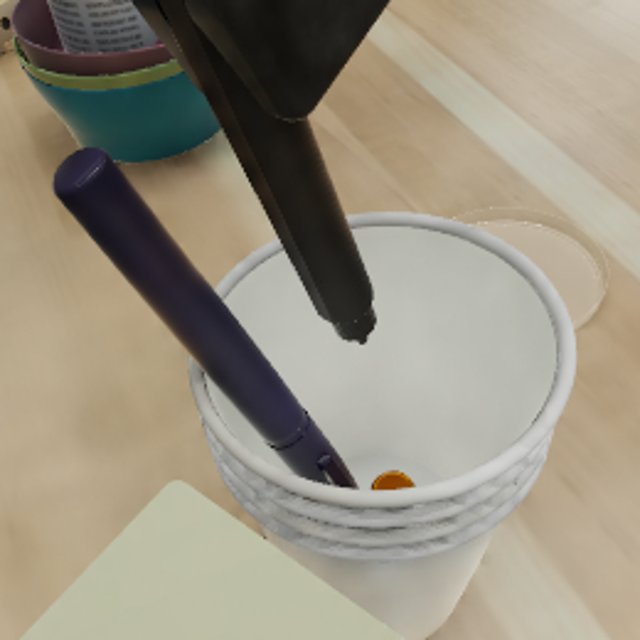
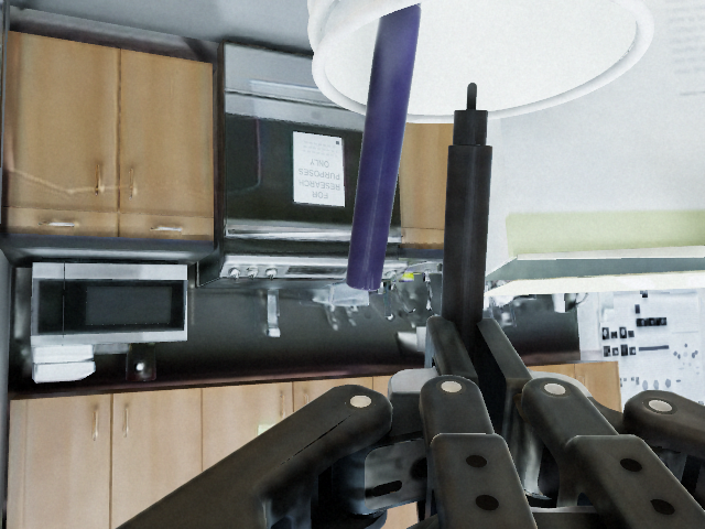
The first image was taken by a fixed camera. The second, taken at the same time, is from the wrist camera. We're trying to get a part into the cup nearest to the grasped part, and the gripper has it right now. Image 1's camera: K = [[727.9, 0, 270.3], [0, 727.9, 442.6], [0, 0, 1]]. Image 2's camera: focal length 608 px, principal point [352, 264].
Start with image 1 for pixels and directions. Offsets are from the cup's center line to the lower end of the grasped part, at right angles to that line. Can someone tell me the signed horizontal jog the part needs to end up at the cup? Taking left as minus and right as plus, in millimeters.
+2.4 mm

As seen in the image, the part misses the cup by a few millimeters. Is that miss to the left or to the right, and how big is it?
To the left, 2.4 mm

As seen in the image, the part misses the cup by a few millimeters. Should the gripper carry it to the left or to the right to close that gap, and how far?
To the right, 2.4 mm

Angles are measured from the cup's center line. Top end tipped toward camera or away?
toward

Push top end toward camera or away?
away

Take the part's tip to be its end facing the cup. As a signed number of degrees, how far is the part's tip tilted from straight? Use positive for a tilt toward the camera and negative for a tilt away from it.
-10°

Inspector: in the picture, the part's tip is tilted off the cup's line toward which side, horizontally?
Right

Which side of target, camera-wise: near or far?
Near.

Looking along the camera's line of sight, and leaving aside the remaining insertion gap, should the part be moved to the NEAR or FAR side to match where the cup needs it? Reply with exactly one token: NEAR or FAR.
FAR
